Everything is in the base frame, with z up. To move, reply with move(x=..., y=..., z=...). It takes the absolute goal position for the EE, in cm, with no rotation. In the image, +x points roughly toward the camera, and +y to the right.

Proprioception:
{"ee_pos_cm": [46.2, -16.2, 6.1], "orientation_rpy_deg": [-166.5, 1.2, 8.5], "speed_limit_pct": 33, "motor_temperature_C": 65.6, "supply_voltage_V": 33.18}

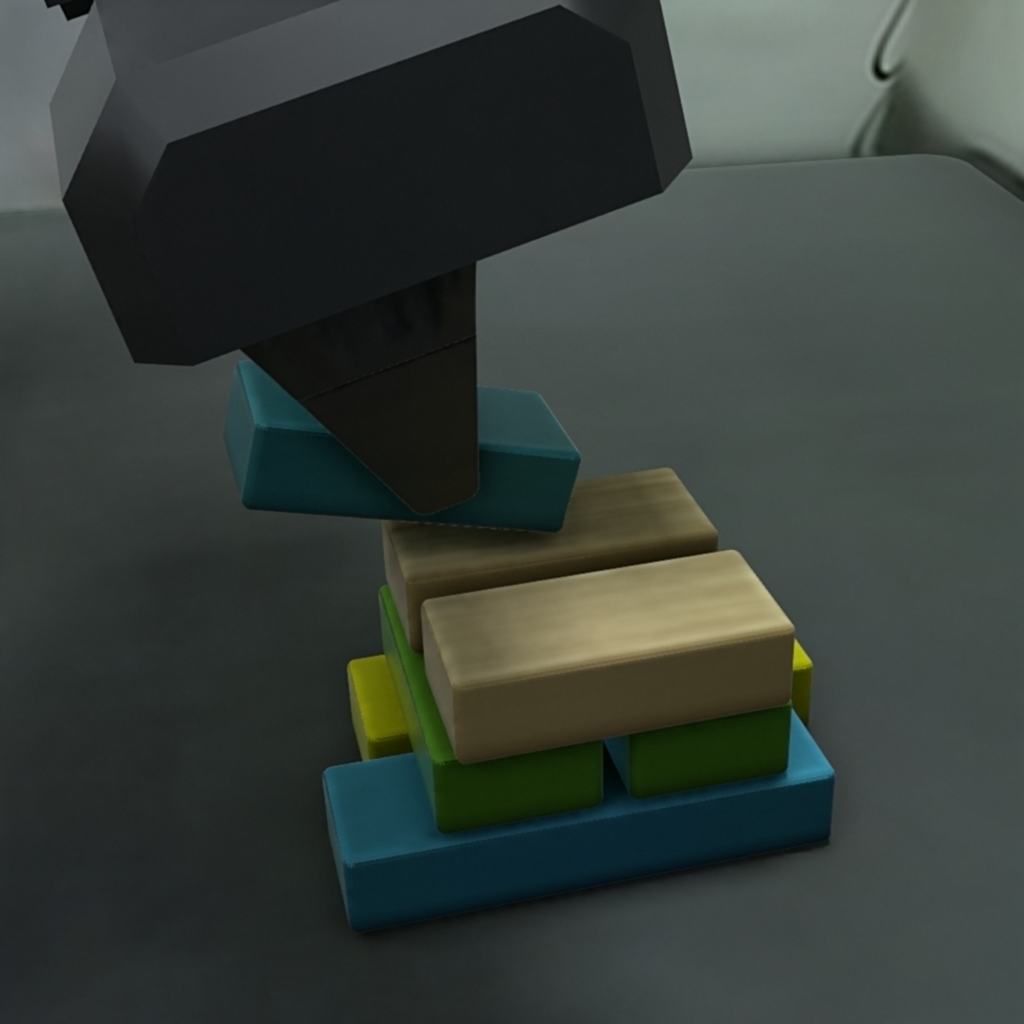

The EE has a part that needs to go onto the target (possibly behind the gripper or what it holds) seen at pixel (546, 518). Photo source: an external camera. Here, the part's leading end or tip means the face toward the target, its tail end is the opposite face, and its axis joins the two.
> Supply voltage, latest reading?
33.18 V

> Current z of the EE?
6.1 cm

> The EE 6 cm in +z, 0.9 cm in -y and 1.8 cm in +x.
move(x=48.0, y=-17.1, z=12.1)

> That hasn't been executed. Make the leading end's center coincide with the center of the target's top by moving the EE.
move(x=46.1, y=-13.5, z=5.2)
